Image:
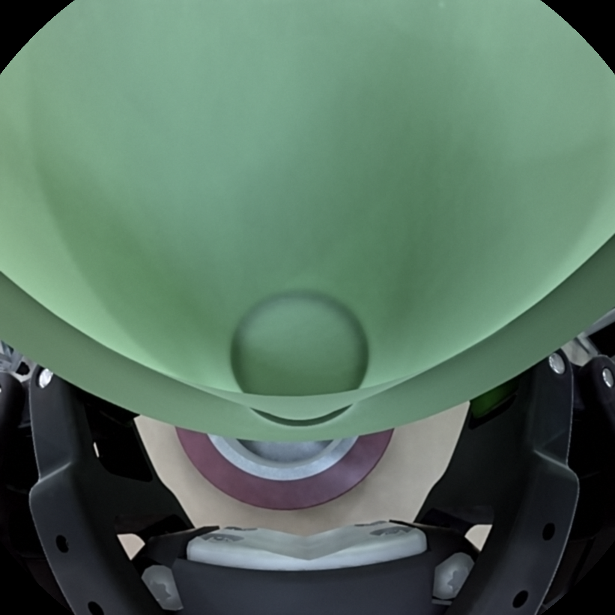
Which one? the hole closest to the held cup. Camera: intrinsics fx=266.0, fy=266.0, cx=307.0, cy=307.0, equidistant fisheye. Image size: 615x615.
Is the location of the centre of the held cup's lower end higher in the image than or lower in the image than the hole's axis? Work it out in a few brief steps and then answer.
Lower end at [299, 354], hole at [281, 394]
Gap along the axis ≈ 11.5 mm
Pushed straight in, it lands at [299, 360]
Its miss has a component of 33.9 px toward the top of the picture
Scale that way ≈ 1.98 px/mm
Offset = 33.9 / 1.98 = 17.1 mm
Answer: Higher
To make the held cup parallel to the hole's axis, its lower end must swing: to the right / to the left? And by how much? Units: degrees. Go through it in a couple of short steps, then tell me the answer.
Lower end at [299, 354]
50 mm back along its center line: [297, 298]
If it were straight, that would be at [299, 309]
The difference has a component of 1.6 px to the left
At about 3.49 px/mm, that's 1.6 / 3.49 = 0.5 mm
Its tail end leans asin(0.5 / 50) = 1° that way, so its lower end points to the right
Answer: 1 deg left
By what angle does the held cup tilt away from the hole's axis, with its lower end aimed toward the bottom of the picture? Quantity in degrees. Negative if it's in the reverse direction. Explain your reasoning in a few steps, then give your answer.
Lower end at [299, 354]
50 mm back along its center line: [297, 298]
If it were straight, that would be at [299, 309]
The difference has a component of 11.2 px toward the top of the picture
At about 3.14 px/mm, that's 11.2 / 3.14 = 3.6 mm
Its tail end leans asin(3.6 / 50) = 4° that way, so its lower end points toward the bottom of the picture
Answer: 4
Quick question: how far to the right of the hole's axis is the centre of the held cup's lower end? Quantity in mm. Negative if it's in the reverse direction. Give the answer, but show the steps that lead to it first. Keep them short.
Lower end at [299, 354], hole at [281, 394]
Gap along the axis ≈ 11.5 mm
Pushed straight in, it lands at [299, 360]
Its miss has a component of 17.4 px to the right
Scale that way ≈ 2.03 px/mm
Offset = 17.4 / 2.03 = 8.6 mm
Answer: 8.6
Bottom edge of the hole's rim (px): [280, 468]
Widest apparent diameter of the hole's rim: 147 px
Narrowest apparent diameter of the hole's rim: 143 px
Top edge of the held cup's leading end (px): [300, 294]
